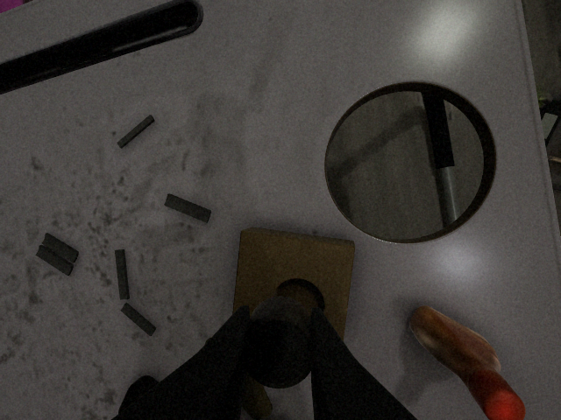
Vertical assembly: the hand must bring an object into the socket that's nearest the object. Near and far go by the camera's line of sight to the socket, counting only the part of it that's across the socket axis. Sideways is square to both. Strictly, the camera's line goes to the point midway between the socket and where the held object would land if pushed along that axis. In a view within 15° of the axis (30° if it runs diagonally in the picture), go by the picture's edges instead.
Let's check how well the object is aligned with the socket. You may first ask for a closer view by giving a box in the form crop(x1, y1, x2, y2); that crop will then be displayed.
crop(200, 220, 370, 390)
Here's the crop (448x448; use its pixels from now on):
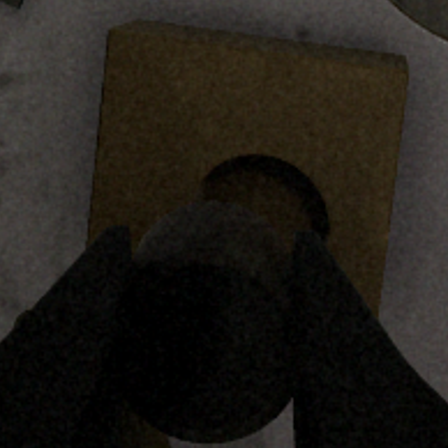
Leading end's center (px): (212, 281)
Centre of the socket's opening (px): (258, 223)
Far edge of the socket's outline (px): (230, 284)
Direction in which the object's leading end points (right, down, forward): [0.04, -0.02, 1.00]
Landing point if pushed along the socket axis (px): (249, 207)
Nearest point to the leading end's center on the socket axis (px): (224, 302)
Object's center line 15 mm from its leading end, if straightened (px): (188, 331)

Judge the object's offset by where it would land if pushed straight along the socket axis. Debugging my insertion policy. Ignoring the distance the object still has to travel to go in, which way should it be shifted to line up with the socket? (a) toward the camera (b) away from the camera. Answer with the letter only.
b

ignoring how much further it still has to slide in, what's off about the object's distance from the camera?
it's too close

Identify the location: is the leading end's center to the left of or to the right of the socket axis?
Left

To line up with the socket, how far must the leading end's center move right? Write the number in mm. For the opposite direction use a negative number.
2.8

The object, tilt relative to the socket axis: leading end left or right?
Left

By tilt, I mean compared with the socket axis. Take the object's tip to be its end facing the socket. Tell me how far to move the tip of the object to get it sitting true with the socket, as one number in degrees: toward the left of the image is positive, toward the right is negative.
-8.6°

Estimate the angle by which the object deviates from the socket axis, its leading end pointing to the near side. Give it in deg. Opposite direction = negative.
-4.7
